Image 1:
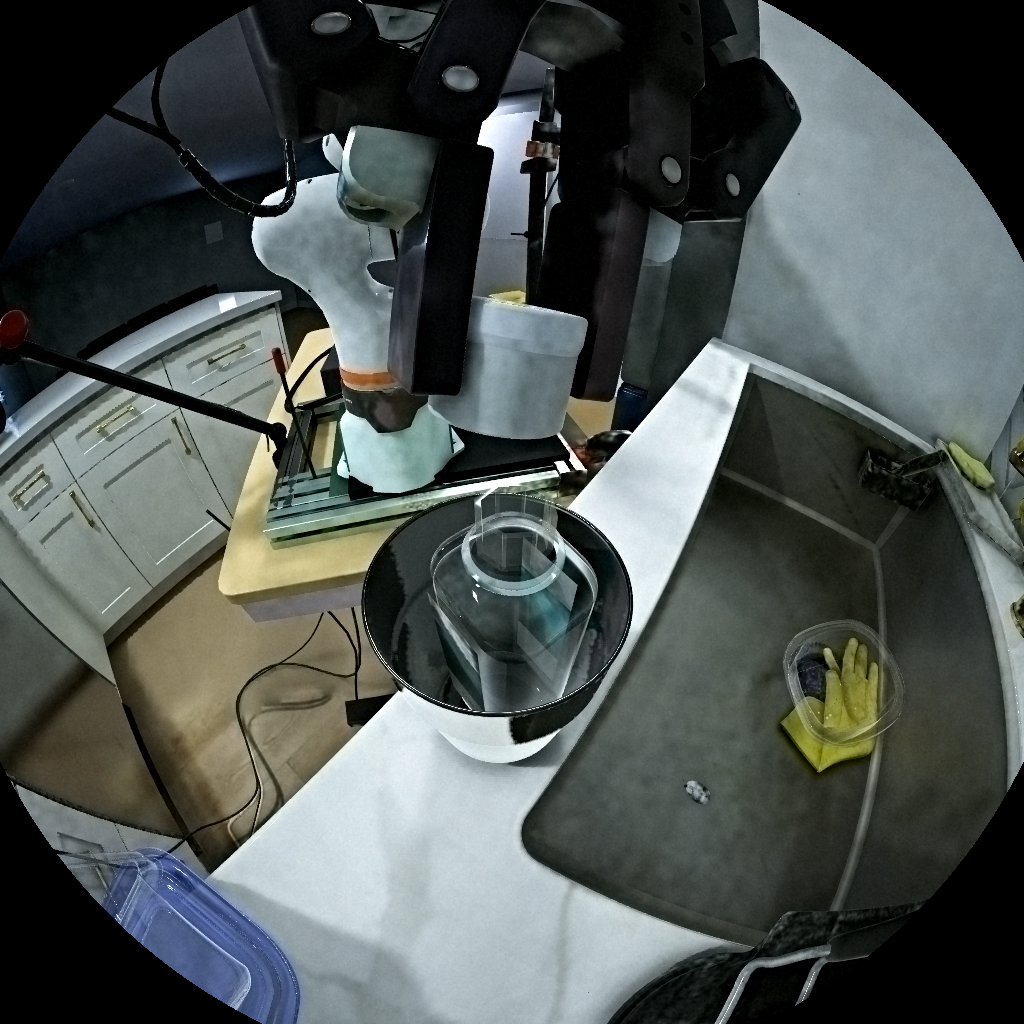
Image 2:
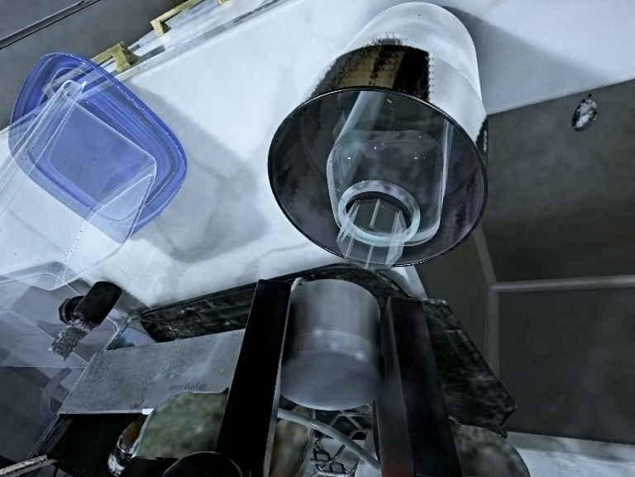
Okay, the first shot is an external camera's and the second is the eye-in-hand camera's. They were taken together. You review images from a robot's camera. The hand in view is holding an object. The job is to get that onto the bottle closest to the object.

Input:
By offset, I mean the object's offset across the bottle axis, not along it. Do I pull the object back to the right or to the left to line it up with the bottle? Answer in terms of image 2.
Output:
right
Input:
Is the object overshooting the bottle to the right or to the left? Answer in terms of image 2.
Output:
left
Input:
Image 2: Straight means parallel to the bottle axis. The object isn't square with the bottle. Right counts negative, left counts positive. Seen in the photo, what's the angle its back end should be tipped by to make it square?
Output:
13.0°
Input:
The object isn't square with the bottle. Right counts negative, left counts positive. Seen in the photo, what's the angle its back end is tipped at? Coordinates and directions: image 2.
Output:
-13.0°
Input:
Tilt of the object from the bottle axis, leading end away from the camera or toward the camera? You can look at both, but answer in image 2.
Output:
Away
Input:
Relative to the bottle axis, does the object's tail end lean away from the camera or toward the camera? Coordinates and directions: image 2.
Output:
Toward
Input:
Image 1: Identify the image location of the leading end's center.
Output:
(495, 413)
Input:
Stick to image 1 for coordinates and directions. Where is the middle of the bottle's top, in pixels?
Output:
(515, 507)
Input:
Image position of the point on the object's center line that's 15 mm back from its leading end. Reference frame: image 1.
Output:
(511, 326)
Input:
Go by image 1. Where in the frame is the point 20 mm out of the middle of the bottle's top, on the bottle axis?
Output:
(518, 424)
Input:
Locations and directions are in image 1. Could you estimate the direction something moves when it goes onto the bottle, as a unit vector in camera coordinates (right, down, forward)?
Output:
[-0.02, 0.73, 0.69]
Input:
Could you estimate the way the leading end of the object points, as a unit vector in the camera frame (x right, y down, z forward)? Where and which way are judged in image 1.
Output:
[-0.18, 0.84, 0.51]
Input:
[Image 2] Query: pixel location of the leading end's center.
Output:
(331, 311)
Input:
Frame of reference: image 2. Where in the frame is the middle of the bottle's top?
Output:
(368, 248)
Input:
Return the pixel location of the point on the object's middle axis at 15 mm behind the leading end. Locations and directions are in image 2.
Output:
(329, 367)
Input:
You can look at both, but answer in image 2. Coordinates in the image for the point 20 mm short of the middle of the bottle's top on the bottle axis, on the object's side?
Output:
(351, 306)
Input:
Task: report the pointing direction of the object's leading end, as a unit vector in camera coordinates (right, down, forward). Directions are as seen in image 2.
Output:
[0.05, -0.65, 0.76]
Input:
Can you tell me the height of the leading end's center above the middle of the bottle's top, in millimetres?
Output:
23.1 mm
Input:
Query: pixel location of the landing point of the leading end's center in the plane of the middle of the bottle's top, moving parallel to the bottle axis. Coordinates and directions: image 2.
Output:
(353, 243)
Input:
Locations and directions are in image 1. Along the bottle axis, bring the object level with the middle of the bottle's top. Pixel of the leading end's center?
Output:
(496, 512)
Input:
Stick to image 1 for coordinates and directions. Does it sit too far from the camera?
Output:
No.
